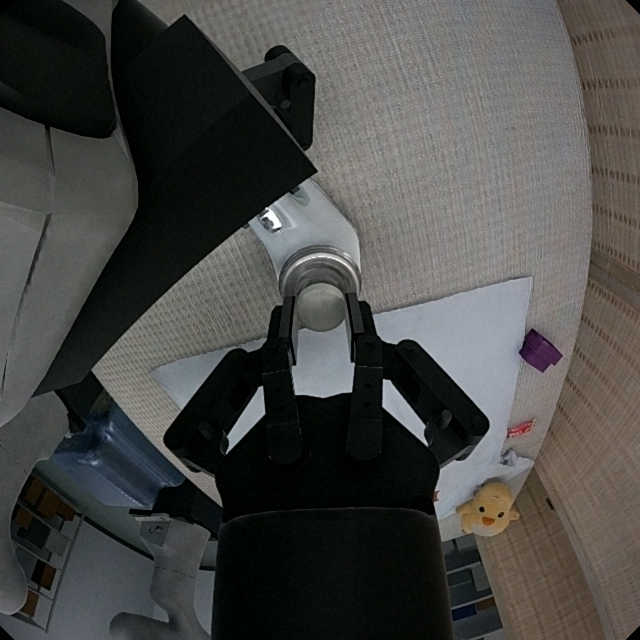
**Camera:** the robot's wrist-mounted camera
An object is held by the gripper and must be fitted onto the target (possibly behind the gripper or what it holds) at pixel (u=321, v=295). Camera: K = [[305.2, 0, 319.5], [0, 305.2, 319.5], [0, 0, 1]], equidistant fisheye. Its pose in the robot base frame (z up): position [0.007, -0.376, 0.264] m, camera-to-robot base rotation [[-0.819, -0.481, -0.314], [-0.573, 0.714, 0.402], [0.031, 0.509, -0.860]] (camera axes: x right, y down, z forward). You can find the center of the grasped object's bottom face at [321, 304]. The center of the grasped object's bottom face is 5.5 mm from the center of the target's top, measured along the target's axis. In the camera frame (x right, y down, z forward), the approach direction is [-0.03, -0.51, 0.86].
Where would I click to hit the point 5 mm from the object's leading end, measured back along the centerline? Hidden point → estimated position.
[321, 309]
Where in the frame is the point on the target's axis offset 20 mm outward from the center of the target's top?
[322, 310]
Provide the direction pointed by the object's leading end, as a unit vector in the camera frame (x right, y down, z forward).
[-0.01, -0.57, 0.82]
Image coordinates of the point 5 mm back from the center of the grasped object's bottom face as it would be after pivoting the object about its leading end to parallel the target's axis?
[321, 308]
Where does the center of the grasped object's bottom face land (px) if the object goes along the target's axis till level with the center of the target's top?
[320, 300]
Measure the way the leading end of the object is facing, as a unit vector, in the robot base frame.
[0.02, -0.07, -1.00]
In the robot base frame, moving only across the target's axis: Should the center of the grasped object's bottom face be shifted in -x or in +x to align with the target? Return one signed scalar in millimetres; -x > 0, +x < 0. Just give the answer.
-2.1
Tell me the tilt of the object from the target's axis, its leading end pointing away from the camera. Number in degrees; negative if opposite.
-4
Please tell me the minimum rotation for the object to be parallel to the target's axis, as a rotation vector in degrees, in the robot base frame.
[4, 1, 0]
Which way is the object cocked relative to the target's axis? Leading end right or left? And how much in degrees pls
Right, 2 degrees
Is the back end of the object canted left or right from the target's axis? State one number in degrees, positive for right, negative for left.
-2
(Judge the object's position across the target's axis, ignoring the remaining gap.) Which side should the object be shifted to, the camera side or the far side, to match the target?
The camera side, 3.9 mm.
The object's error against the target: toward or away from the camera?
Away
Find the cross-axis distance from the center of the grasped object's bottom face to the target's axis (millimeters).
3.9 mm
